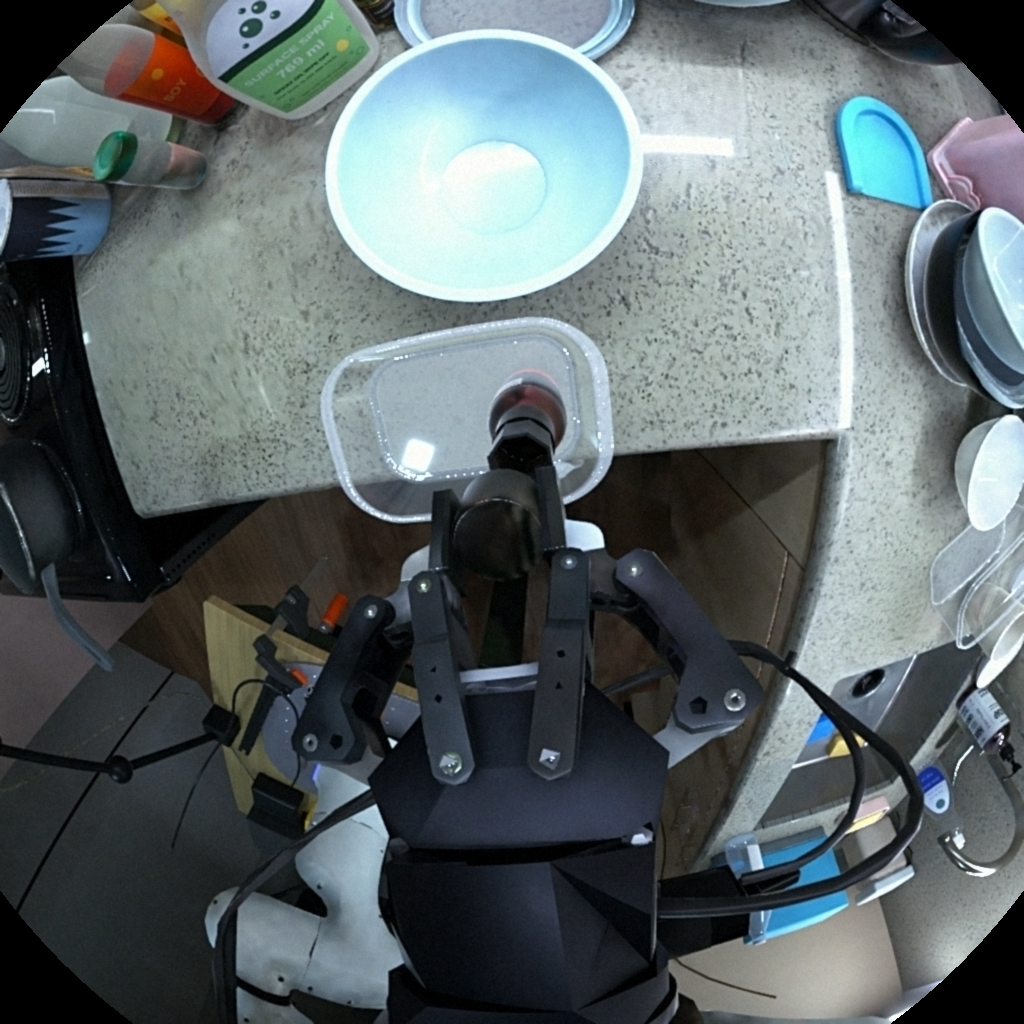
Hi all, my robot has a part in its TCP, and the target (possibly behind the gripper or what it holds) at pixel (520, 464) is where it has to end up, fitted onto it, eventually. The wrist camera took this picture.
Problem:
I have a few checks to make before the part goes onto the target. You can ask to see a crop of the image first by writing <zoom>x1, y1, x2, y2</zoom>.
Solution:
<zoom>380, 380, 590, 590</zoom>
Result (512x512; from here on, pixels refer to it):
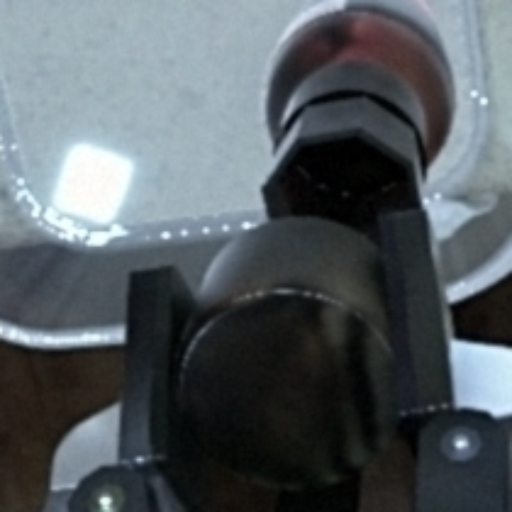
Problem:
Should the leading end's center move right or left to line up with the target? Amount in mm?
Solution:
3.2 mm right
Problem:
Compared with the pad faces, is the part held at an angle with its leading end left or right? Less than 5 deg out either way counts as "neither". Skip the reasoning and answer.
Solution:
neither
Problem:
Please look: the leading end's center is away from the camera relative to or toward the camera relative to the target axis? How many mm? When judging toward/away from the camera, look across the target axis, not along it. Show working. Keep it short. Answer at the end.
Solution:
Leading end at (303, 314), target at (343, 206)
Gap along the axis ≈ 19.2 mm
Pushed straight on, it lands at (313, 267)
Its miss has a component of 66.2 px away from the camera
Scale that way ≈ 5.3 px/mm
Offset = 66.2 / 5.3 = 12.5 mm
=> 12.5 mm away
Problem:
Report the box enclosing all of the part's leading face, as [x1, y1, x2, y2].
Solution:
[201, 215, 408, 404]
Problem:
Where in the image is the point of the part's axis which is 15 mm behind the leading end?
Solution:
(295, 360)
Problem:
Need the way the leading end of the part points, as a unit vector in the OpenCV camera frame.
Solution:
[0.06, -0.46, 0.89]
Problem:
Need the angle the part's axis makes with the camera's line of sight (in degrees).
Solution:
27
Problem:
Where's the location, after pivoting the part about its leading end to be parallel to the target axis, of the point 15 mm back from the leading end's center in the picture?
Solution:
(294, 357)
